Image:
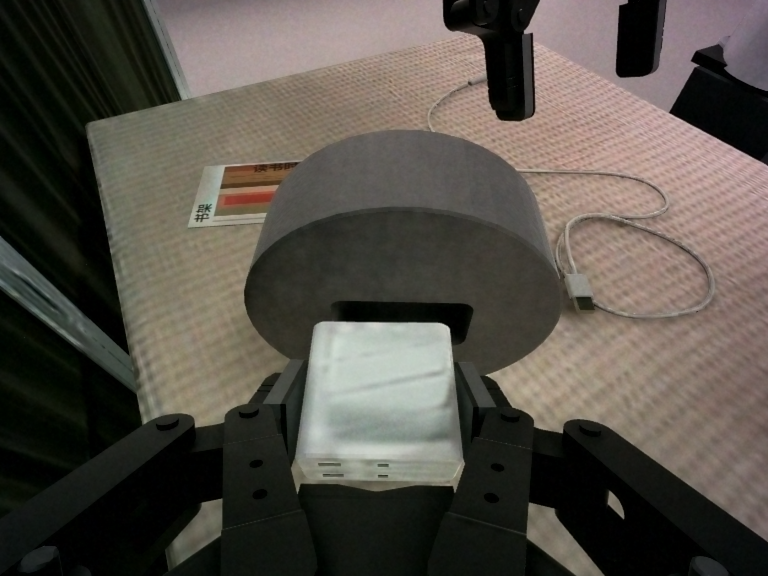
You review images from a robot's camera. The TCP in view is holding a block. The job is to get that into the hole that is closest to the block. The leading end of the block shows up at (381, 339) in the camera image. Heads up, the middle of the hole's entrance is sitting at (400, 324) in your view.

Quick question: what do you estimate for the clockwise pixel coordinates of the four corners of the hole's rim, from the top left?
(328, 300), (475, 303), (463, 345), (336, 342)
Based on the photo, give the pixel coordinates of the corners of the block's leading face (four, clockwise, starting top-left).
(312, 319), (451, 321), (442, 357), (320, 355)
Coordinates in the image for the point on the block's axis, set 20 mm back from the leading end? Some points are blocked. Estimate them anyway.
(380, 385)
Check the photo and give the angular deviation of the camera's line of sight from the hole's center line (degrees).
58
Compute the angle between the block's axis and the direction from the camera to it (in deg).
58
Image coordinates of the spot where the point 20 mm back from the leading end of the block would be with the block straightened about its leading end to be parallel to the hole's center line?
(379, 386)
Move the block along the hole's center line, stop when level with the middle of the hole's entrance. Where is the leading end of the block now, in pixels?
(382, 320)
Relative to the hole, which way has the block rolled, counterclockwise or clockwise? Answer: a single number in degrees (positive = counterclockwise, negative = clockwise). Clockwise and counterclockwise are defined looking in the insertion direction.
-1
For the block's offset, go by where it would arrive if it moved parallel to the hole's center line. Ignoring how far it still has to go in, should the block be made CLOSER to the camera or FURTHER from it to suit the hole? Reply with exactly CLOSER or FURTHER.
FURTHER
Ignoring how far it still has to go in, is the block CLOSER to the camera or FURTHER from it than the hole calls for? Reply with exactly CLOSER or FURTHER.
CLOSER
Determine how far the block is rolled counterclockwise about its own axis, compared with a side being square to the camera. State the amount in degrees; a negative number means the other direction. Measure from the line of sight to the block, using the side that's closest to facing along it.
1
